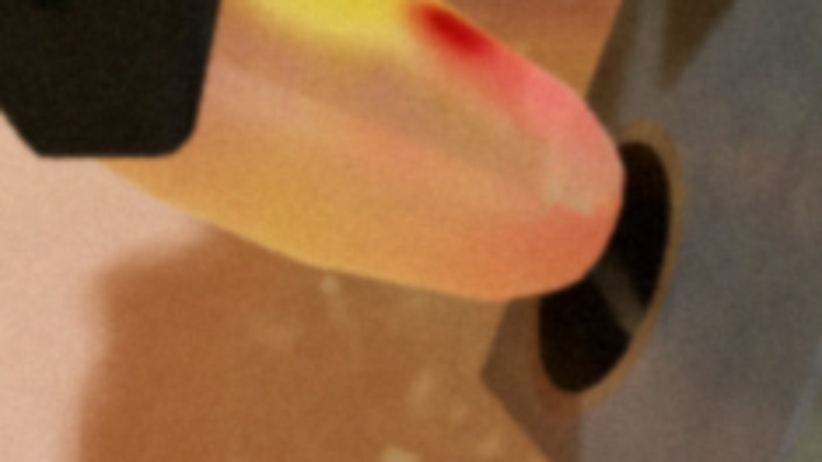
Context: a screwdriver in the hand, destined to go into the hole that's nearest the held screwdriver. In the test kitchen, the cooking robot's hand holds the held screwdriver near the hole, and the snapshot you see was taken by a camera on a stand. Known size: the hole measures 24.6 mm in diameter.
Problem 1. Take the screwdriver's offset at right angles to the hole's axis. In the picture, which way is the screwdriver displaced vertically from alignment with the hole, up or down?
Up
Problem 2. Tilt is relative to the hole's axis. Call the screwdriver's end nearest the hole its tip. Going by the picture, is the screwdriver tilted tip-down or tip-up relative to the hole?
tip-down
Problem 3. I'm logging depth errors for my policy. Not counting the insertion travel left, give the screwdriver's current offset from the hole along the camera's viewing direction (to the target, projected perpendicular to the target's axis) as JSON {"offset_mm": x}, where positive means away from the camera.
{"offset_mm": -2.4}
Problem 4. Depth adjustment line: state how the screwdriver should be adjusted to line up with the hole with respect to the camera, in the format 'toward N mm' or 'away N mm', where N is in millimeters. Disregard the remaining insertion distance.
away 2.4 mm
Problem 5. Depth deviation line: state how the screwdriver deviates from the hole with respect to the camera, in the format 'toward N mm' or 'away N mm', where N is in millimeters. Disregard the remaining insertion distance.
toward 2.4 mm
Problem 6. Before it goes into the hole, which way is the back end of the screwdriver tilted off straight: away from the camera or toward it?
The back end is tilted 16.9° away from the camera.
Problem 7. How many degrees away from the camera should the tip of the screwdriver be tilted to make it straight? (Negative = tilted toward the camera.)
16.9°
